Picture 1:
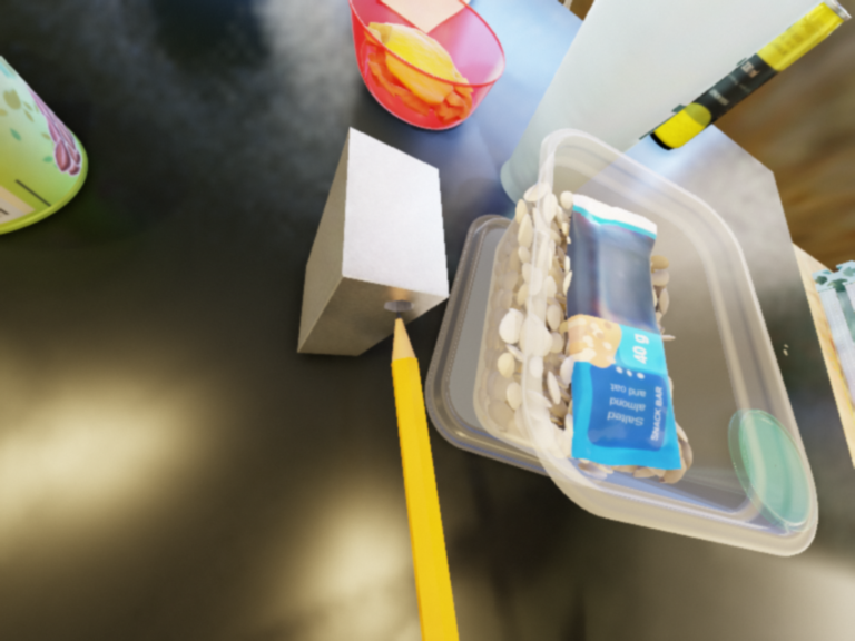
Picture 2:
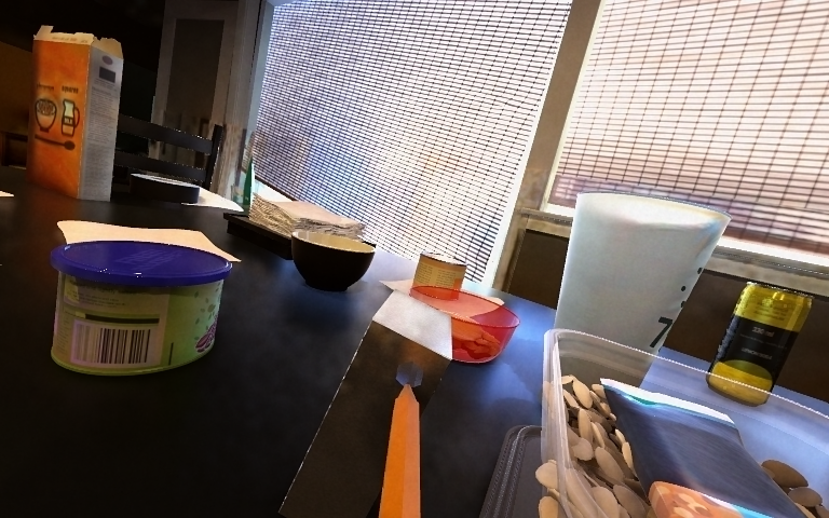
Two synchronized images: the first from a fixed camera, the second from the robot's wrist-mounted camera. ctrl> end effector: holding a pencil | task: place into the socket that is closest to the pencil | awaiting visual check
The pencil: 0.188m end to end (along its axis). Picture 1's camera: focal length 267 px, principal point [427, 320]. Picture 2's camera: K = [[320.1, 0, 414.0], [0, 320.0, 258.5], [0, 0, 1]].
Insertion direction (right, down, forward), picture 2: [0.11, -0.12, 0.99]
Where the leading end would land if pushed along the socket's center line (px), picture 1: [397, 309]
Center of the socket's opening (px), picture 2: [409, 374]
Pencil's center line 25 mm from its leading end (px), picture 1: [408, 392]
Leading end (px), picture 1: [397, 311]
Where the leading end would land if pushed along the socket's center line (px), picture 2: [407, 381]
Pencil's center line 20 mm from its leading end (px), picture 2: [405, 414]
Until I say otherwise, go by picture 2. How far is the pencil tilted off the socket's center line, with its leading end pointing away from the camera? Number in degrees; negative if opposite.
5
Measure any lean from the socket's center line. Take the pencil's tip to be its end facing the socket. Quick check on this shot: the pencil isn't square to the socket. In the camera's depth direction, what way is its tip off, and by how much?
Away from the camera, 5°
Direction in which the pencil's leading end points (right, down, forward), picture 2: [0.01, -0.07, 1.00]
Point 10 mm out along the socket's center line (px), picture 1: [400, 338]
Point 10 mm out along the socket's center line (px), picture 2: [405, 390]
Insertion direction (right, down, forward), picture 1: [-0.05, -0.95, 0.32]
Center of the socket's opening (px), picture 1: [399, 306]
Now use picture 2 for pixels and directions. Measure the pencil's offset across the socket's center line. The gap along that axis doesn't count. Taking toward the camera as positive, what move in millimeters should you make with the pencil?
3 mm
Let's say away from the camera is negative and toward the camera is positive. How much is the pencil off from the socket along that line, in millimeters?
-3 mm
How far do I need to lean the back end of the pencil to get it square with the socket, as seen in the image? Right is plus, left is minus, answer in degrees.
-5°
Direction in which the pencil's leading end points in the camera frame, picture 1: [-0.16, -0.92, 0.36]
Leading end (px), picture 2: [407, 382]
